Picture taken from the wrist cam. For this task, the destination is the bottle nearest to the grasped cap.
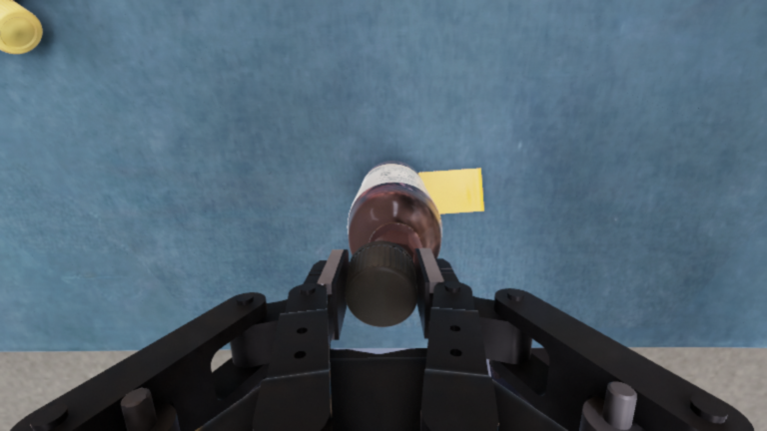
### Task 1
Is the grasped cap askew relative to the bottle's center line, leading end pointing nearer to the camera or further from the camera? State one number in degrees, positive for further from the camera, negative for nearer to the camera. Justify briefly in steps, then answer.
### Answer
Leading end at [381, 271]
10 mm back along its center line: [381, 284]
If it were straight, that would be at [381, 280]
The difference has a component of 4.1 px further from the camera
At about 2.21 px/mm, that's 4.1 / 2.21 = 1.9 mm
Its tail end leans asin(1.9 / 10) = 11° that way, so its leading end points nearer to the camera
Answer: -11
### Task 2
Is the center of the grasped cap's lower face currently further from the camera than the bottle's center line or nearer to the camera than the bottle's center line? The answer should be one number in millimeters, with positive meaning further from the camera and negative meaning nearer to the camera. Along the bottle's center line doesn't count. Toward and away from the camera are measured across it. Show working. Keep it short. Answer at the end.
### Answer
Leading end at [381, 271], bottle at [395, 262]
Gap along the axis ≈ 19.2 mm
Pushed straight on, it lands at [382, 255]
Its miss has a component of 7.4 px nearer to the camera
Scale that way ≈ 1.88 px/mm
Offset = 7.4 / 1.88 = 3.9 mm
Answer: -3.9
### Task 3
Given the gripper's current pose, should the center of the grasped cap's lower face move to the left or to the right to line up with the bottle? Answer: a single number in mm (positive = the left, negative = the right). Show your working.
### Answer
Leading end at [381, 271], bottle at [395, 262]
Gap along the axis ≈ 19.2 mm
Pushed straight on, it lands at [382, 255]
Its miss has a component of 12.8 px to the left
Scale that way ≈ 2.01 px/mm
Offset = 12.8 / 2.01 = 6.4 mm
Answer: -6.4
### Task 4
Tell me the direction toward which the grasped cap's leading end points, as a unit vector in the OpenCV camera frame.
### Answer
[0.01, -0.42, 0.91]
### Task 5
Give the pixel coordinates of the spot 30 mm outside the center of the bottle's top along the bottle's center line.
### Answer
[397, 290]
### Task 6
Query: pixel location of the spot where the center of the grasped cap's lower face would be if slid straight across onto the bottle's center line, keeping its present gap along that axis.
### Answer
[396, 279]
